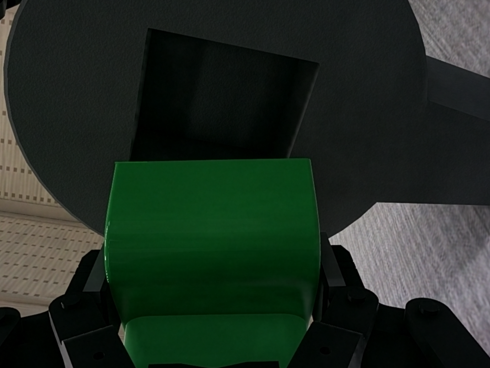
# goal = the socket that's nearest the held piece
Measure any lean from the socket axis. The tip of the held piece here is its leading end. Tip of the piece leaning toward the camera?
Yes
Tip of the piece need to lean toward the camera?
No
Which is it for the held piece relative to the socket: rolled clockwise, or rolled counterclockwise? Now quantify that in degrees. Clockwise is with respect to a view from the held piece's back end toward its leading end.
counterclockwise, 13°
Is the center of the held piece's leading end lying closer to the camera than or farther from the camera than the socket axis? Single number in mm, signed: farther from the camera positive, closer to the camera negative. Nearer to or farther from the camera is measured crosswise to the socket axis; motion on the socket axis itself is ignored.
20.5
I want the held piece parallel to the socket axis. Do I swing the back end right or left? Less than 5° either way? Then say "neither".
neither
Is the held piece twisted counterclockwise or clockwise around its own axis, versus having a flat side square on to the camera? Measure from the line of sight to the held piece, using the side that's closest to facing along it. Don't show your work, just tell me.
counterclockwise
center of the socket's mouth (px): (218, 121)
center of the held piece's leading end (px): (215, 218)
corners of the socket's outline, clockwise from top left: (146, 26), (321, 63), (275, 197), (126, 172)
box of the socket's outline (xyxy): [126, 26, 321, 197]
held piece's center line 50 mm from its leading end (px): (214, 351)
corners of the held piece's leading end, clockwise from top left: (113, 161), (311, 158), (295, 262), (140, 265)
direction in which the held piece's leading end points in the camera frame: [-0.02, -0.75, 0.66]
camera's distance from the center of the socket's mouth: 21.4 cm
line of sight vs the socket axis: 31°
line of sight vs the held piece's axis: 54°
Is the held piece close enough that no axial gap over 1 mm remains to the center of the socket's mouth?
no
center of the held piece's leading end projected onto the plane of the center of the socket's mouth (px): (216, 163)
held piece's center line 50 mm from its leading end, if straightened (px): (214, 331)
